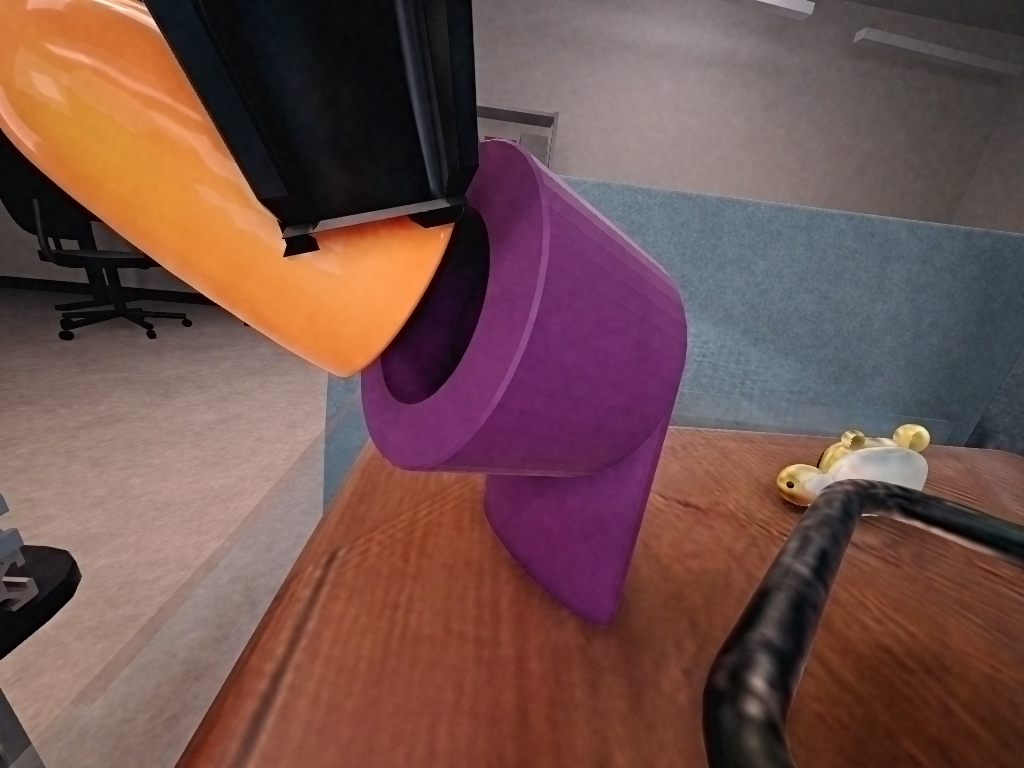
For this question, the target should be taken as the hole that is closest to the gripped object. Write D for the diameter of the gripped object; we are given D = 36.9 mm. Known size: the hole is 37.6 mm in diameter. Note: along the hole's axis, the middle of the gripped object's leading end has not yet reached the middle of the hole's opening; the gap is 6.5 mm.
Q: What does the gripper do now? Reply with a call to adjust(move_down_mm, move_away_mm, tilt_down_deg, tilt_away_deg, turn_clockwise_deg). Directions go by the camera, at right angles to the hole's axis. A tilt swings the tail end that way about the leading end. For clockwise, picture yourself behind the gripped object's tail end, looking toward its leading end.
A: adjust(2.0, 1.5, 11, -5, 0)
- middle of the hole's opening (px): x=425, y=303
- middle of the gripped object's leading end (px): x=398, y=281
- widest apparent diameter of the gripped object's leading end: 220 px
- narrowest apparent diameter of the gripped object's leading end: 63 px
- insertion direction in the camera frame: [0.73, 0.19, 0.65]
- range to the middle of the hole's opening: 7.1 cm
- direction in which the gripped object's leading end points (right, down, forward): [0.70, 0.38, 0.61]
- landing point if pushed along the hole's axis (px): x=432, y=294
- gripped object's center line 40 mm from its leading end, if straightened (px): x=13, y=127
